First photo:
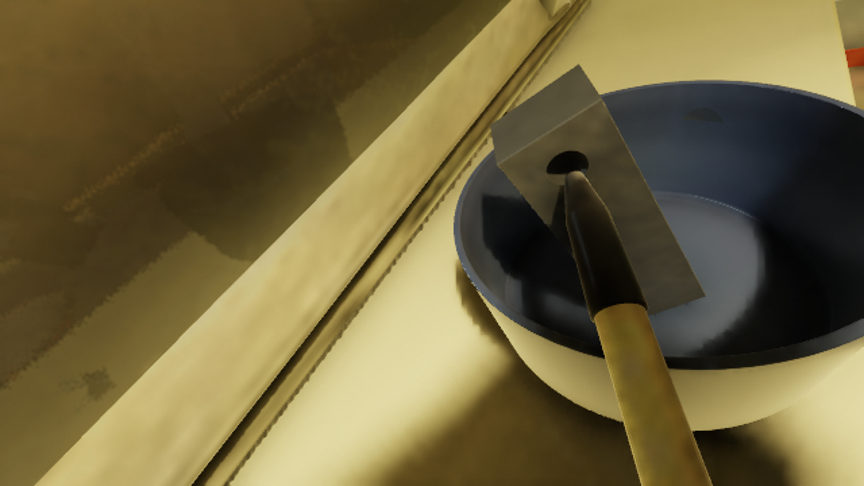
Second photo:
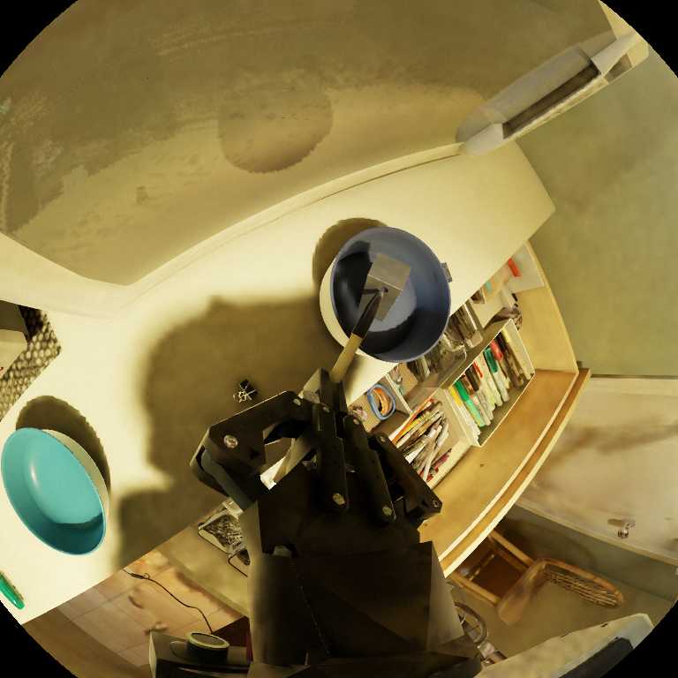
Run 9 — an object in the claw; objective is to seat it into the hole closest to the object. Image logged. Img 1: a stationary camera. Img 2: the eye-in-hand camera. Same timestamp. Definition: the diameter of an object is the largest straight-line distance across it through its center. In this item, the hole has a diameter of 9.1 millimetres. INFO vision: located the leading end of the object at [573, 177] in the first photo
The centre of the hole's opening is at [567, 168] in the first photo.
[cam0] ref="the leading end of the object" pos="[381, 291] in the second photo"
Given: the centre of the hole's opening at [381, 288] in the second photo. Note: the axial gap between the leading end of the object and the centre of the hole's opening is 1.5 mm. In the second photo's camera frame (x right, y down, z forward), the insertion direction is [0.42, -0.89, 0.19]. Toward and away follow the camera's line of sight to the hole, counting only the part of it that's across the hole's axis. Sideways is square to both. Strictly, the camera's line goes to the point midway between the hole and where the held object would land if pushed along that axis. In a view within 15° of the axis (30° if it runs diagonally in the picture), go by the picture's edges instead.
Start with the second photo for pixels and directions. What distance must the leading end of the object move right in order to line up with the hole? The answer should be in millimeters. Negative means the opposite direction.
-0.3
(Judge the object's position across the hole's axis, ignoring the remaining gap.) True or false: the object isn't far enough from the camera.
False
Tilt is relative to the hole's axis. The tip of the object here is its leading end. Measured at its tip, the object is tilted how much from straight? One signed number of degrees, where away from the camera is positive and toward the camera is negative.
-7°
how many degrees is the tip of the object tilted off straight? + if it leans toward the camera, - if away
+7°
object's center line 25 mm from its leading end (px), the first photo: [604, 270]
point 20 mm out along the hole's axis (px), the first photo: [591, 229]
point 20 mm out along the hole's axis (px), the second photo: [370, 314]
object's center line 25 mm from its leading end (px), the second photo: [363, 324]
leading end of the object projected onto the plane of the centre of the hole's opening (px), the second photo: [381, 289]
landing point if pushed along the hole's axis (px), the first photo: [572, 173]
